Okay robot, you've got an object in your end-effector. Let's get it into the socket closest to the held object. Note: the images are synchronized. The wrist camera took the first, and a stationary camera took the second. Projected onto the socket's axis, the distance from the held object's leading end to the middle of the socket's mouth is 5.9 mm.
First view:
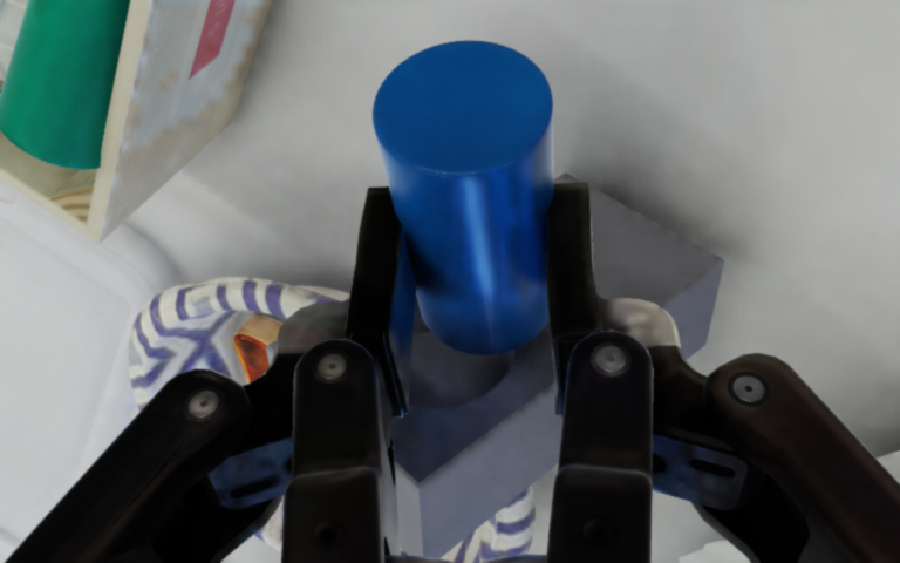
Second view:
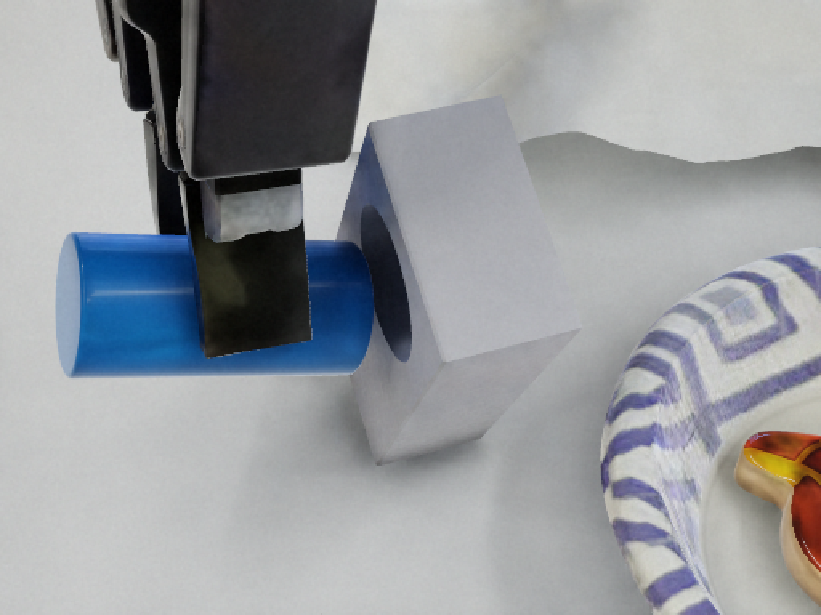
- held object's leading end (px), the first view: (486, 296)
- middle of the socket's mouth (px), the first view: (434, 347)
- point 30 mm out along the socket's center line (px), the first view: (429, 235)
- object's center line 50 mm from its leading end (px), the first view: (466, 143)
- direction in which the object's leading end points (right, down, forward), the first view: [0.10, 0.53, 0.84]
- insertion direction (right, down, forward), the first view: [0.02, 0.76, 0.65]
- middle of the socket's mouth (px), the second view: (385, 283)
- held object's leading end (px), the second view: (348, 308)
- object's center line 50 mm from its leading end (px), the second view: (117, 305)
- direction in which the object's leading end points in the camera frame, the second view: [0.91, 0.01, 0.42]
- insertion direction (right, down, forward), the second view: [0.94, -0.23, 0.24]
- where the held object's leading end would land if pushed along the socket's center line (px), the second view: (374, 301)
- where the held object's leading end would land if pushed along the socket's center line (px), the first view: (486, 317)

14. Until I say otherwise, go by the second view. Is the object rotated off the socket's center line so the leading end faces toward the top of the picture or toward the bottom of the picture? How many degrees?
down, 13°

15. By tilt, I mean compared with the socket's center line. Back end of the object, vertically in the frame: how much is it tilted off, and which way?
13°, up

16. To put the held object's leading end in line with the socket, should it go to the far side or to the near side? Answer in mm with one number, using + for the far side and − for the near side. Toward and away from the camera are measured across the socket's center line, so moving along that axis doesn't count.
-14

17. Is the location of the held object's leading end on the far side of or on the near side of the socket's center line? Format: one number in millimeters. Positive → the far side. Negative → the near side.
+14

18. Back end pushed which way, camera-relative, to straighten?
Away from the camera.

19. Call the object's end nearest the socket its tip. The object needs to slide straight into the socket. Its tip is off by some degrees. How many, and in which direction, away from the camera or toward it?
12 degrees, away from the camera.

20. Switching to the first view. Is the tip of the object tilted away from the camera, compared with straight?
Yes

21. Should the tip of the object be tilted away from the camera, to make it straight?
No
